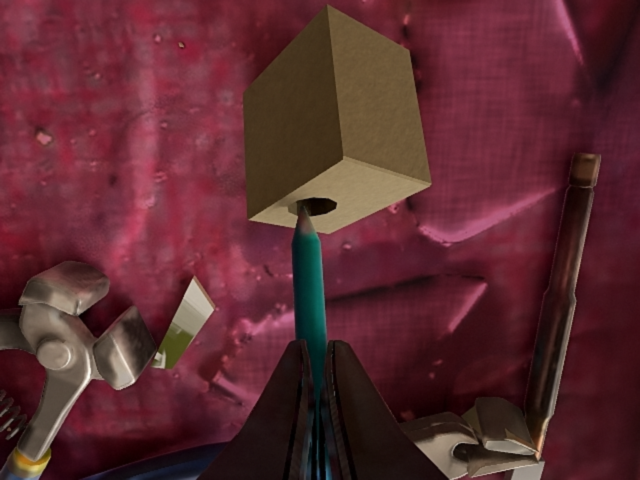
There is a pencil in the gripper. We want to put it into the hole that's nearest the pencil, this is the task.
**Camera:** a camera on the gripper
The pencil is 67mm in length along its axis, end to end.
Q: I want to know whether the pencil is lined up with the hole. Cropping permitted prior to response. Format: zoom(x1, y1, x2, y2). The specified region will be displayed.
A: zoom(200, 110, 400, 310)
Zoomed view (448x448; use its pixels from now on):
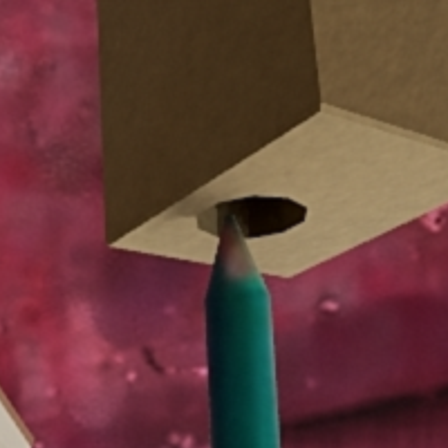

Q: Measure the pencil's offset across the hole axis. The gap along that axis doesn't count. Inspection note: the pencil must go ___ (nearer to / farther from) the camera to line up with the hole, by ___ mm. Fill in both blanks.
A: Farther from, 3.0 mm

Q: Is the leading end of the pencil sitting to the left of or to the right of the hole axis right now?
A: left

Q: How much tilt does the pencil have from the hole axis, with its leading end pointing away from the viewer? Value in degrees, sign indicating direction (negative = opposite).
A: 0
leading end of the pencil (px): (229, 216)
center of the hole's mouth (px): (251, 218)
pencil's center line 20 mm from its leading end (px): (239, 402)
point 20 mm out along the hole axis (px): (266, 398)
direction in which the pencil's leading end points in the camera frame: [-0.06, -0.95, 0.31]
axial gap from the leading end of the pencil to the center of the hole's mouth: 0.8 mm
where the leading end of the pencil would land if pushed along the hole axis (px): (229, 209)
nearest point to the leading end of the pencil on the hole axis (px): (252, 224)
